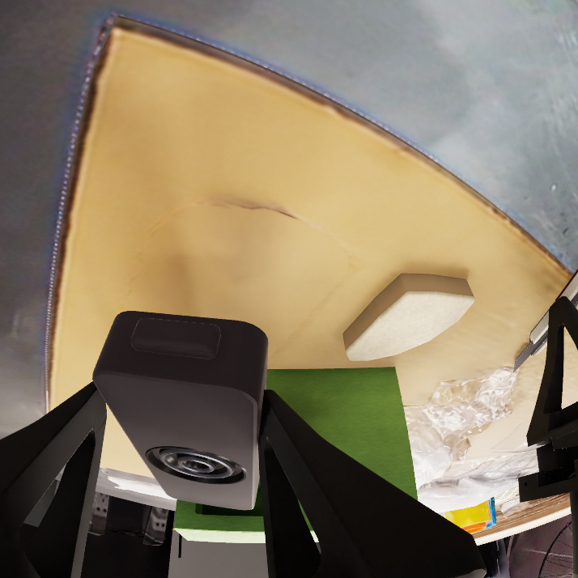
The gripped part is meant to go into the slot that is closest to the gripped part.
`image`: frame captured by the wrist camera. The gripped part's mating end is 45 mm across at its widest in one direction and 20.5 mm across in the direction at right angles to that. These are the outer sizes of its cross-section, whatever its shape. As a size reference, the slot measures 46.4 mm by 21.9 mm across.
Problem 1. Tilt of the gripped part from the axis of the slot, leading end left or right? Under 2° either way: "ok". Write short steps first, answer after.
Leading end at [214, 488]
50 mm back along its center line: [204, 456]
If it were straight, that would be at [205, 458]
The difference has a component of 1.4 px left
At about 2.47 px/mm, that's 1.4 / 2.47 = 0.6 mm
Its rear end leans asin(0.6 / 50) = 1° that way, so its leading end points right
=> ok
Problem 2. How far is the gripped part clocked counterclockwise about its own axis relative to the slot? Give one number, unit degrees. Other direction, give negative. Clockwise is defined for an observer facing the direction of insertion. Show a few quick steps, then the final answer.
Across its leading end, its midline runs from [179, 482] to [250, 493]
Matched to the slot, that would run from [178, 486] to [250, 488]
So it's rolled about 7° clockwise
=> -7
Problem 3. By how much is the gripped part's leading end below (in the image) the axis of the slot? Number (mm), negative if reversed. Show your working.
Leading end at [214, 488], slot at [240, 495]
Gap along the axis ≈ 3.7 mm
Pushed straight in, it lands at [214, 489]
Its miss has a component of 7.0 px up in the image
Scale that way ≈ 1.8 px/mm
Offset = 7.0 / 1.8 = 3.9 mm
=> -3.9
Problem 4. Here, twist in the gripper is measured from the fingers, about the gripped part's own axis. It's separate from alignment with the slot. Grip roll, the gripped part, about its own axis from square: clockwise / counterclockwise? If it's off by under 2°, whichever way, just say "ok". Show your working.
Across its leading end, its midline runs from [179, 482] to [250, 493]
Square in the fingers, that would run from [178, 488] to [250, 487]
So it's rolled about 10° clockwise
=> clockwise
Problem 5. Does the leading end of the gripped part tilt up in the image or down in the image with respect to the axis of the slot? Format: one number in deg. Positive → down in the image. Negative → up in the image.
1
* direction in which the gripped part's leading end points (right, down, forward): [0.09, 0.66, 0.74]
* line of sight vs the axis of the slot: 13°
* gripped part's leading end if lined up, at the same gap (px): [240, 494]
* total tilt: 1°
